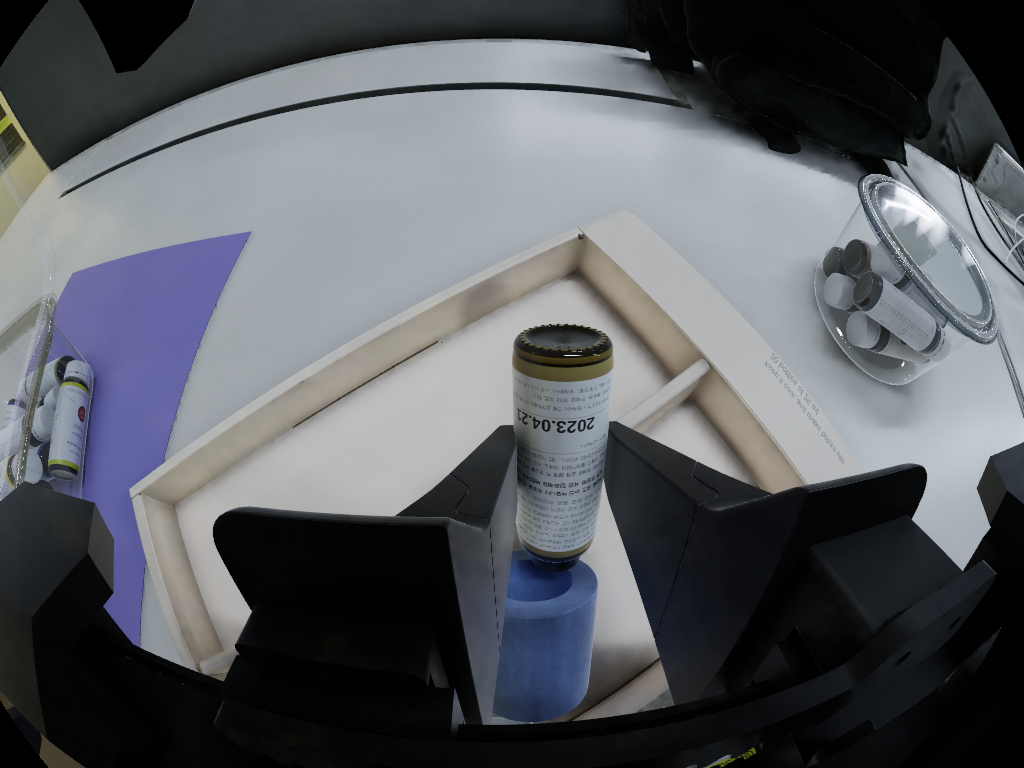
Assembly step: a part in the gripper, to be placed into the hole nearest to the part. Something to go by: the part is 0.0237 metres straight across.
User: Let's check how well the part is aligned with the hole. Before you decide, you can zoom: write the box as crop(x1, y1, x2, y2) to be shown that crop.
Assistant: crop(380, 280, 760, 660)
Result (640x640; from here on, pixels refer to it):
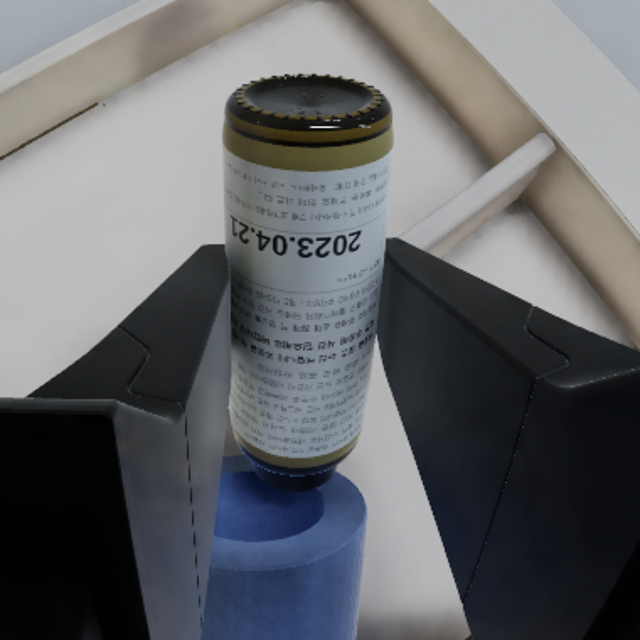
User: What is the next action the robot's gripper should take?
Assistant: Swing the part's back end 20 deg to the far side, pivoting on its leading end. Shift the part 7 mm left and 11 mm to the near side. Then guide it straight in.
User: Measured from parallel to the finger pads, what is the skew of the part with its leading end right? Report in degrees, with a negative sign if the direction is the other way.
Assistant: 0
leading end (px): [294, 459]
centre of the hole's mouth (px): [254, 503]
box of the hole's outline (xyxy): [183, 471, 325, 541]
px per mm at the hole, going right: 5.8
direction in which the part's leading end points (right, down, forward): [0.03, 0.91, 0.41]
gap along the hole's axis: 3 mm
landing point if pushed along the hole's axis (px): [294, 474]
